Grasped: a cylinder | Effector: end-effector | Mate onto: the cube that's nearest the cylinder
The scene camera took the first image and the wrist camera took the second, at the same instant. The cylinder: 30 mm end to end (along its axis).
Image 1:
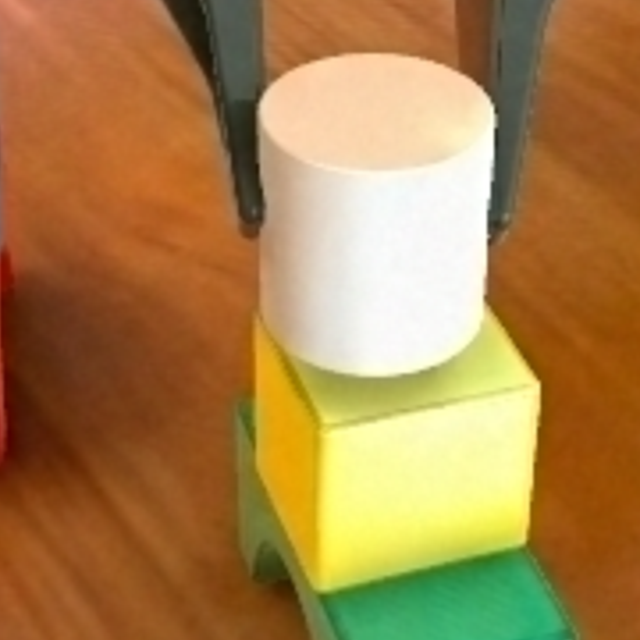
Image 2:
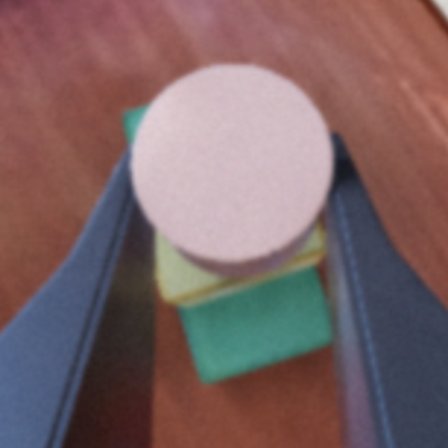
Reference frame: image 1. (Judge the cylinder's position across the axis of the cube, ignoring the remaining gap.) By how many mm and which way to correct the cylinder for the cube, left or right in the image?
3.2 mm right
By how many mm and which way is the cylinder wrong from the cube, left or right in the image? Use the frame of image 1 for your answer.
3.2 mm left
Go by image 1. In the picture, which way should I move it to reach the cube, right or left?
right
